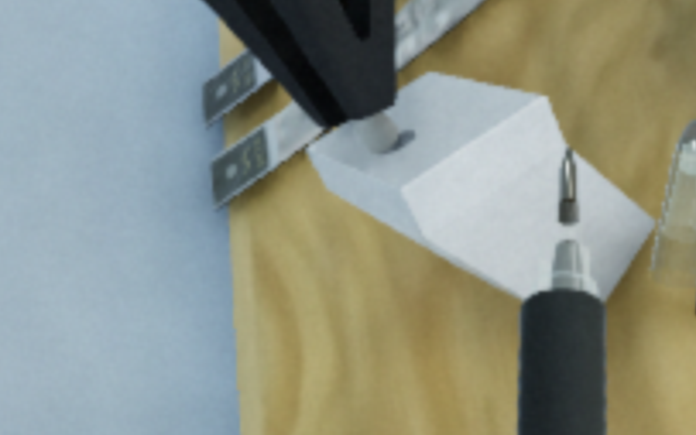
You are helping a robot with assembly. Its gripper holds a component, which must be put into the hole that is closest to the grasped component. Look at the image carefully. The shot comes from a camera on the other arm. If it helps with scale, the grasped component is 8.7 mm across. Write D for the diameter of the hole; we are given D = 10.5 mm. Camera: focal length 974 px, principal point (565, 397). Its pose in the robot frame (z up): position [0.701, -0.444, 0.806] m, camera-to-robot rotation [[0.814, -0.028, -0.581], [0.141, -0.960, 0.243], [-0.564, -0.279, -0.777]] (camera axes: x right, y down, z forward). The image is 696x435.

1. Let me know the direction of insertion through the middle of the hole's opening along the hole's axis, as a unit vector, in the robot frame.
[-0.09, -0.51, -0.86]
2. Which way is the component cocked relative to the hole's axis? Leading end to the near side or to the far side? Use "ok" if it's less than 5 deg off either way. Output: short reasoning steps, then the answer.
If it were straight, the component would be seen about 71° from end-on
It's seen about 60° from end-on
Its tail end leans 71 - 60 = 11° to the near side, so its leading end points to the far side
Answer: Far side
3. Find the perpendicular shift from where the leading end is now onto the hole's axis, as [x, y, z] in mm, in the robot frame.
[1.7, 1.0, -0.8]
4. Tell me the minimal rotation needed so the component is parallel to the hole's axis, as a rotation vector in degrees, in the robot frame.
[-15, 0, 1]
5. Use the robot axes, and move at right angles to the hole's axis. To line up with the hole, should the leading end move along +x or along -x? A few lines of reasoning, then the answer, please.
Move right ≈ 2.1 mm, along [0.71, 0.57, -0.41]
Move to the far side ≈ -0.3 mm, along [-0.70, 0.65, -0.31]
x: 2.1 × 0.71 + -0.3 × -0.7 = 1.7 mm
Answer: +x
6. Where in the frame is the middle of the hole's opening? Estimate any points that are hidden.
(395, 142)
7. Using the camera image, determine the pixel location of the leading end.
(383, 139)
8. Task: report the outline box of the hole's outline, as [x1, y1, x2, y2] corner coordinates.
[374, 130, 415, 154]
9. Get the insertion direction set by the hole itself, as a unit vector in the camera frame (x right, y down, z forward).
[0.34, 0.73, 0.59]
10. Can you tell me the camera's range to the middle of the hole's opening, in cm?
23.7 cm
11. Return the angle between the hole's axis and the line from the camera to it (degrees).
71 deg
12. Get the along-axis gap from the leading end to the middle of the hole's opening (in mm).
1.7 mm
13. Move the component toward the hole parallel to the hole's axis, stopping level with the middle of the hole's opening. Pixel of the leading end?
(386, 146)
